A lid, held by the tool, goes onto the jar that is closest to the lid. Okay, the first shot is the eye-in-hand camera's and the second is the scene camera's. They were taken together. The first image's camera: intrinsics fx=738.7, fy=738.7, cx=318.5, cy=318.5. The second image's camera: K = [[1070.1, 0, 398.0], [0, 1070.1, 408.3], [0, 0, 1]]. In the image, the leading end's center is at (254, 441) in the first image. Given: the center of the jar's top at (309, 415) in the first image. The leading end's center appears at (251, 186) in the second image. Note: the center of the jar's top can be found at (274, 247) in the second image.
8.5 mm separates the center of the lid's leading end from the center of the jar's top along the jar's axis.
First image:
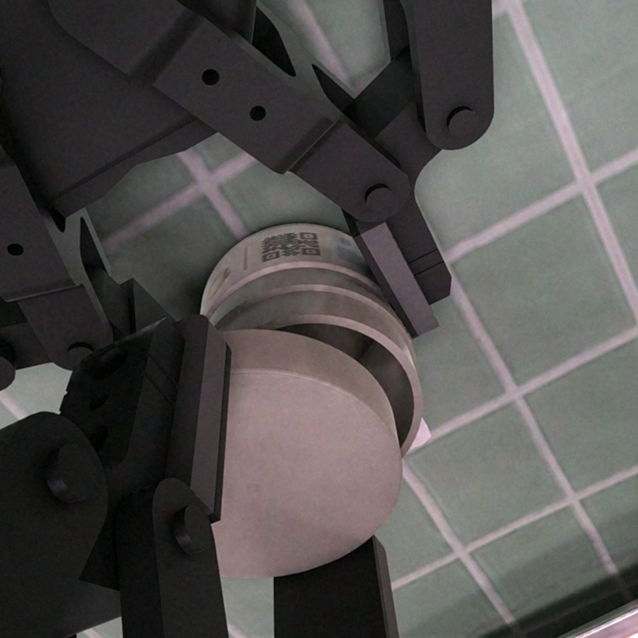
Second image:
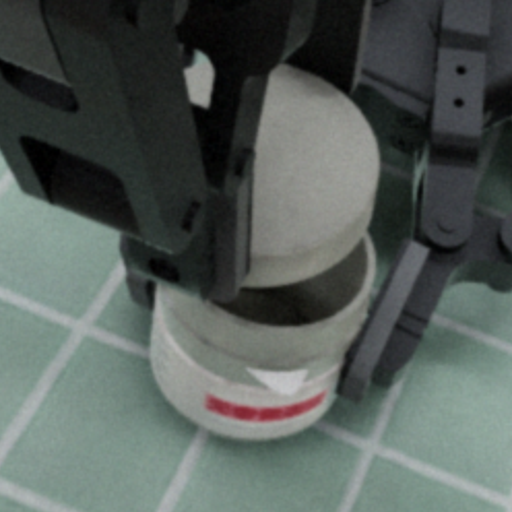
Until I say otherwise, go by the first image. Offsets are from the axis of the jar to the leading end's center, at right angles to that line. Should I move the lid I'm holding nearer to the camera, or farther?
I should move it farther.
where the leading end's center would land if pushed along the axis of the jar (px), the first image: (254, 415)
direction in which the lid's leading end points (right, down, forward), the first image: [-0.06, -0.58, 0.81]
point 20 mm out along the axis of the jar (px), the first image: (317, 482)
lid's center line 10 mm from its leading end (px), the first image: (253, 481)
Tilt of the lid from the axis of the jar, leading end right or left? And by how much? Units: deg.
1° right
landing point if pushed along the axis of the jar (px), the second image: (246, 213)
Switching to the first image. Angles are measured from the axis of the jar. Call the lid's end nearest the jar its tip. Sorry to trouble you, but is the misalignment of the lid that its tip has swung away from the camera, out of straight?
No
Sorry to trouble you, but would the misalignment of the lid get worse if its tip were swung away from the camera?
No
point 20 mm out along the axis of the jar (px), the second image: (289, 184)
